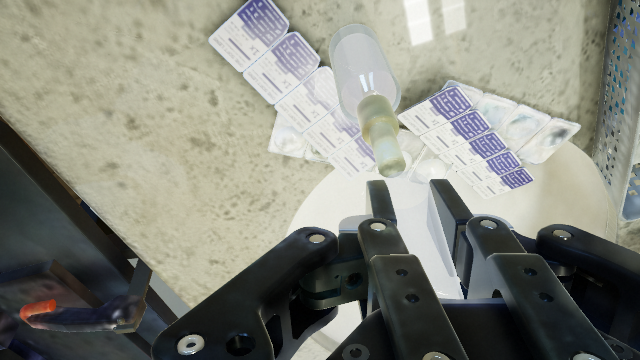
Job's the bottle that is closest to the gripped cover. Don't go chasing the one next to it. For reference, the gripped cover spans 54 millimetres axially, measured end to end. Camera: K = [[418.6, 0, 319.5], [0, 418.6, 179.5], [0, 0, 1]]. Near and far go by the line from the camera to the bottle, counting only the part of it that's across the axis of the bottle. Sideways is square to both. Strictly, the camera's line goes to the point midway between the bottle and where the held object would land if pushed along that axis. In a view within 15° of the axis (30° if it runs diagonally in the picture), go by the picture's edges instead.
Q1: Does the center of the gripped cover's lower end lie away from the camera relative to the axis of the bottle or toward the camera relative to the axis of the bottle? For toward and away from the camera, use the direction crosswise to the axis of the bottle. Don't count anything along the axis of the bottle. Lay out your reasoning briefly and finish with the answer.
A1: Leading end at [403, 190], bottle at [392, 168]
Gap along the axis ≈ 12.9 mm
Pushed straight on, it lands at [397, 170]
Its miss has a component of 3.3 px away from the camera
Scale that way ≈ 1.76 px/mm
Offset = 3.3 / 1.76 = 1.9 mm
Answer: away
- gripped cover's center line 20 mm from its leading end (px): [412, 226]
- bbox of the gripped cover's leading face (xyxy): [377, 170, 430, 209]
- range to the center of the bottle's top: 18.2 cm
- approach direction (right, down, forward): [-0.06, -0.64, 0.76]
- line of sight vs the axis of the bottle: 41 deg
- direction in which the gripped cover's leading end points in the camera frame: [-0.01, -0.65, 0.76]
